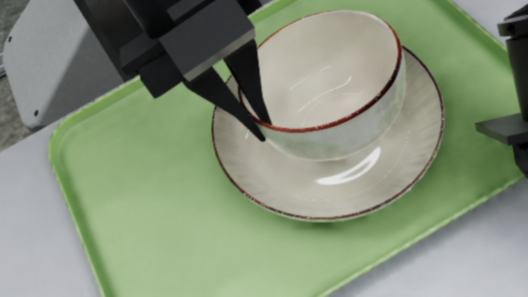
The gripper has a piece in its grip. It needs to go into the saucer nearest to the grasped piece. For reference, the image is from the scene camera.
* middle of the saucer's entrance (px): [322, 113]
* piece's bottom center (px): [341, 129]
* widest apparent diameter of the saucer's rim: 228 px
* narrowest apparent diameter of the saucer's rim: 187 px
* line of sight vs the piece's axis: 43°
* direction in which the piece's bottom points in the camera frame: [0.40, 0.64, 0.66]
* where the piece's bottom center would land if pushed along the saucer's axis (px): [342, 135]
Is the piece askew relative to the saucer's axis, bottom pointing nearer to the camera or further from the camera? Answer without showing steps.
nearer
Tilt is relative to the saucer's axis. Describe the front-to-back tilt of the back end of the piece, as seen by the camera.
Leaning away from the camera
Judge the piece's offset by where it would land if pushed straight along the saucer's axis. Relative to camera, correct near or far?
Far
